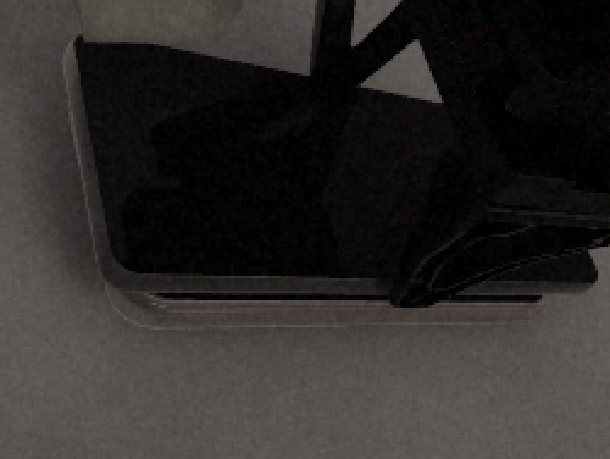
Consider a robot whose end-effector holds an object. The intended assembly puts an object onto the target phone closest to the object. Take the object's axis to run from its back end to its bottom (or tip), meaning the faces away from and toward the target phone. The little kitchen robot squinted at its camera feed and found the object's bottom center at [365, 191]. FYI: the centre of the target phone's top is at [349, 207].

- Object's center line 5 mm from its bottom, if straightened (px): [373, 181]
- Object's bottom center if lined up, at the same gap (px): [363, 190]
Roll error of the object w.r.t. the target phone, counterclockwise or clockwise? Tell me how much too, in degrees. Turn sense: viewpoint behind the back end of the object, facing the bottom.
0 degrees
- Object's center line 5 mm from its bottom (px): [373, 182]
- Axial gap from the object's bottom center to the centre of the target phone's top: 8.5 mm
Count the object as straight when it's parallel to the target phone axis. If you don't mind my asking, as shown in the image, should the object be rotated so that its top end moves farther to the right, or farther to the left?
Its top end should move 2° farther to the left.
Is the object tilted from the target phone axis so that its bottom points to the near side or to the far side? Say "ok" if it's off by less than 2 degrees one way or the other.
Far side
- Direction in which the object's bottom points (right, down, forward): [-0.62, 0.57, 0.54]
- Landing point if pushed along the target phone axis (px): [351, 209]
